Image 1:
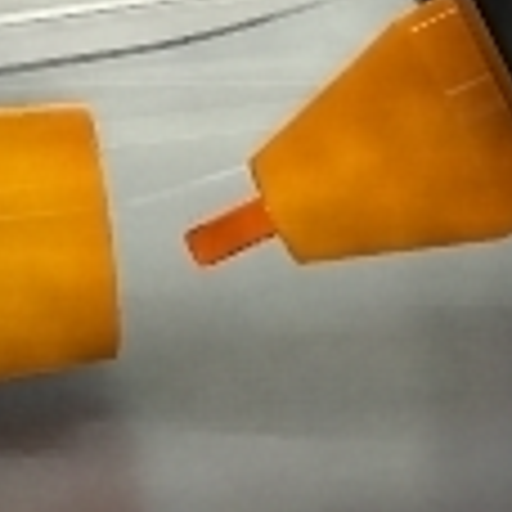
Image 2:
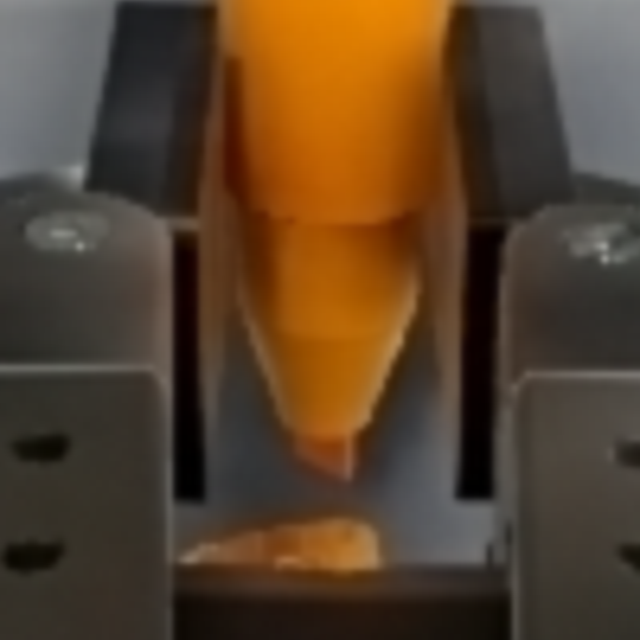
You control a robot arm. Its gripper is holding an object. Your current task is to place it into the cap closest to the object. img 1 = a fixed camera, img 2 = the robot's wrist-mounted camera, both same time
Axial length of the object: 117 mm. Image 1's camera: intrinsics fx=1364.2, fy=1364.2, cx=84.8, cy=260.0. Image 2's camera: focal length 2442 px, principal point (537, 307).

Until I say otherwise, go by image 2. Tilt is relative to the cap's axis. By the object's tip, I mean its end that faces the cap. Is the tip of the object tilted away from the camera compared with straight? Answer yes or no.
yes

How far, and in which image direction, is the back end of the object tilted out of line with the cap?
10° to the right

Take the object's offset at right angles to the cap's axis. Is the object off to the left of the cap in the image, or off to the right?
It's off to the right.

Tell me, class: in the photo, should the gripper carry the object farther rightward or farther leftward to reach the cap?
It should carry it farther leftward.
